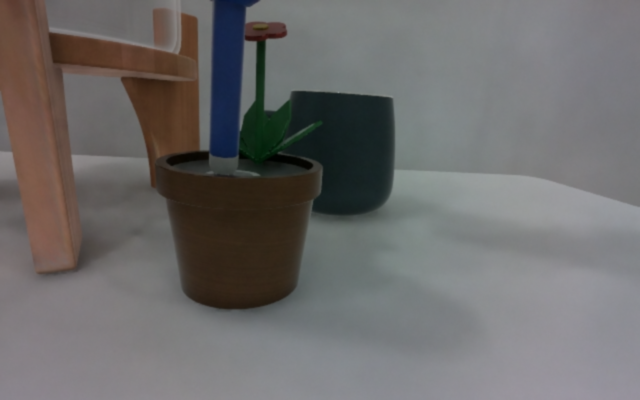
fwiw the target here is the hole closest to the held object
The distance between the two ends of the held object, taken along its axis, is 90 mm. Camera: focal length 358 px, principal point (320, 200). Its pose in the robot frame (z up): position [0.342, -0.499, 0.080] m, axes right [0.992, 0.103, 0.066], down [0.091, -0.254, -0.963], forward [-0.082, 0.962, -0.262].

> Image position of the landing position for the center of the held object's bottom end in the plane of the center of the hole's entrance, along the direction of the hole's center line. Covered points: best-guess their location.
(223, 175)

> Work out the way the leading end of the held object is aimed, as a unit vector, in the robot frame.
[-0.08, 0.11, -0.99]

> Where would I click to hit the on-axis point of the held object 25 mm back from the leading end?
(225, 105)

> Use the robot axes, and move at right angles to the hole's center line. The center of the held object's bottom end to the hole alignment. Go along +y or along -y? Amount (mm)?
1 mm +y

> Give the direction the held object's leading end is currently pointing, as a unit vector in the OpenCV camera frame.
[-0.13, 0.92, 0.37]

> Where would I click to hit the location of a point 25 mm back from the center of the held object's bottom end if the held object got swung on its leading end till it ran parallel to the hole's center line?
(223, 104)

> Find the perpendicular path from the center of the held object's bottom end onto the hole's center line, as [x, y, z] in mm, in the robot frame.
[3.0, 1.4, 0.0]

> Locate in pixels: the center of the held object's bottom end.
(223, 171)

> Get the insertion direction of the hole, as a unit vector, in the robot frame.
[0.00, 0.00, -1.00]

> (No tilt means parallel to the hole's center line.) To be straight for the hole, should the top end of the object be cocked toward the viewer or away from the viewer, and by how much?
Away from the viewer, 8°

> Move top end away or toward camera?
away

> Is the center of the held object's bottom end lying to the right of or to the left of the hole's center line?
left

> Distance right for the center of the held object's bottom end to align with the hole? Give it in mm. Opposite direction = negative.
3

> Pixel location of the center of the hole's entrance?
(232, 175)

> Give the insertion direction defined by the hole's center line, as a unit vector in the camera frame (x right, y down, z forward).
[-0.07, 0.96, 0.26]

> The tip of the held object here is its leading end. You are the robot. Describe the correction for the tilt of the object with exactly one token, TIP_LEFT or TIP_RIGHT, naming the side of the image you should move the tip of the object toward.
TIP_RIGHT

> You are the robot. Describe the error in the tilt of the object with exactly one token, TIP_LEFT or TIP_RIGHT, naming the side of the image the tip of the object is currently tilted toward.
TIP_LEFT

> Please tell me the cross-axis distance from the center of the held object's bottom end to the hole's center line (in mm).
3
